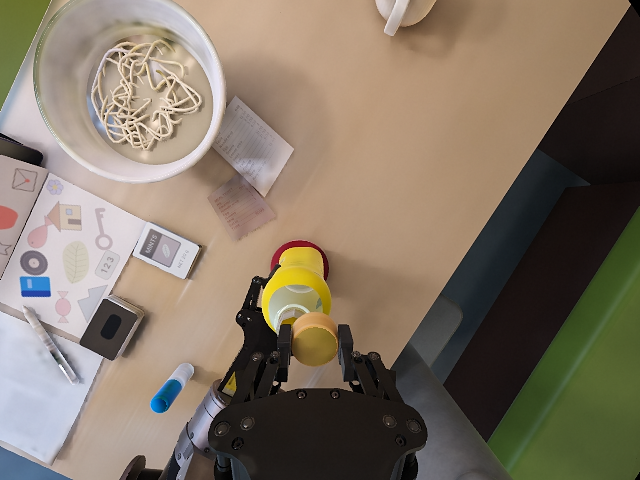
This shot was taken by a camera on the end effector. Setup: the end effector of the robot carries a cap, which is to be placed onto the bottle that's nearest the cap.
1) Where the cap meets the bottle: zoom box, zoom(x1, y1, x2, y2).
zoom(230, 270, 360, 400)
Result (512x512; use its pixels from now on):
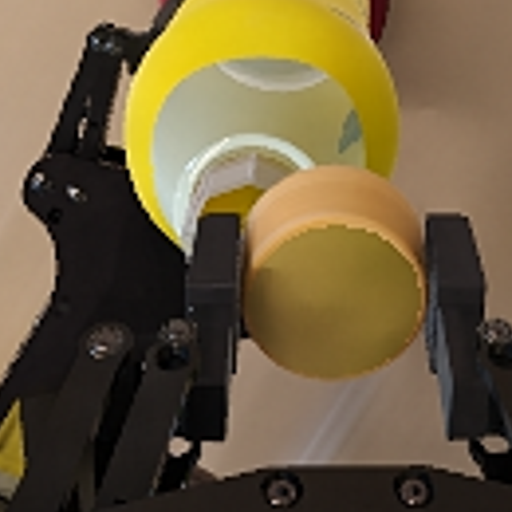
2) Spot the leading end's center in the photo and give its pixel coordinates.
(332, 245)
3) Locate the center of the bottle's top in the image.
(247, 241)
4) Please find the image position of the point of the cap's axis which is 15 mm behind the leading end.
(335, 298)
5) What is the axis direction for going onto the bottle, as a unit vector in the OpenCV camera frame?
[-0.04, -0.12, 0.99]
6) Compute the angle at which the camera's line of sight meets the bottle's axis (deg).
26 deg
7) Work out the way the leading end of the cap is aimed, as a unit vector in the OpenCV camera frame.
[-0.05, -0.23, 0.97]
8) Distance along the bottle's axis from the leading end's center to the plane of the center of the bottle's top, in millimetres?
18.5 mm
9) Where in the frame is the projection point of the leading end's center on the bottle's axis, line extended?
(241, 289)
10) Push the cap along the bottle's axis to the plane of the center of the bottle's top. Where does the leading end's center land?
(330, 201)
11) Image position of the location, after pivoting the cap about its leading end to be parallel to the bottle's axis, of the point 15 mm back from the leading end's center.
(334, 288)
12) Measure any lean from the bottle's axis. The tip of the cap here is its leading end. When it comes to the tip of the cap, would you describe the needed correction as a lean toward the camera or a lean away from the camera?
Away
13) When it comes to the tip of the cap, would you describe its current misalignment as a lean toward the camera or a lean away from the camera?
Toward
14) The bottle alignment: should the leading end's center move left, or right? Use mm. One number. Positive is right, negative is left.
-15.5
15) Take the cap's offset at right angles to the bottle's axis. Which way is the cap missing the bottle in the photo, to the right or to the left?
It's missing it to the right.
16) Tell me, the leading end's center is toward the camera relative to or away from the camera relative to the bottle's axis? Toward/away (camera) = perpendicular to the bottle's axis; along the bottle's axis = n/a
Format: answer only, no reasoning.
toward
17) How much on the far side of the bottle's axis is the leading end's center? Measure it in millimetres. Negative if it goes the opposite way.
-8.7
